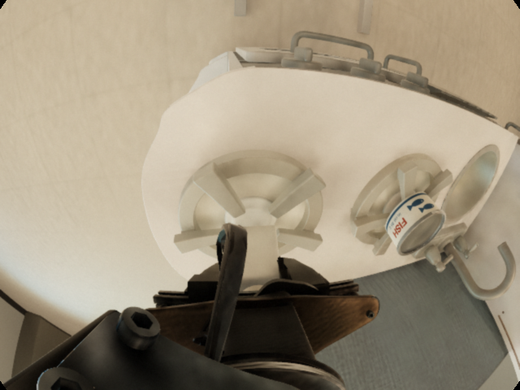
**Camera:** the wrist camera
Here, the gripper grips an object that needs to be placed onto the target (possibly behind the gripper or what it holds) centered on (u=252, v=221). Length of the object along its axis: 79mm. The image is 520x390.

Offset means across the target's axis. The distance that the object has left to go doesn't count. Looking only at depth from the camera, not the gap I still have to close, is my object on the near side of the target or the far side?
It's on the far side.
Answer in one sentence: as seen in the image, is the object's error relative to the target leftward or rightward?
Its error is leftward.
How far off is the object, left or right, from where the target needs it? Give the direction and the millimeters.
1.9 mm left
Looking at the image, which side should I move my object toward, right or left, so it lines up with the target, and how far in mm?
Right, 1.9 mm
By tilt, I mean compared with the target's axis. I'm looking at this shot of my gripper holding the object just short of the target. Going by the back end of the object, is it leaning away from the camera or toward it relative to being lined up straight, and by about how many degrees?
Toward the camera, 22°
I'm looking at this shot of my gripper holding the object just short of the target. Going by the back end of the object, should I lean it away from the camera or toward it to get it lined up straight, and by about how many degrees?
Away from the camera, 22°
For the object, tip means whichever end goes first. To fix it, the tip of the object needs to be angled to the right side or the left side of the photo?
It needs to be angled to the left side.
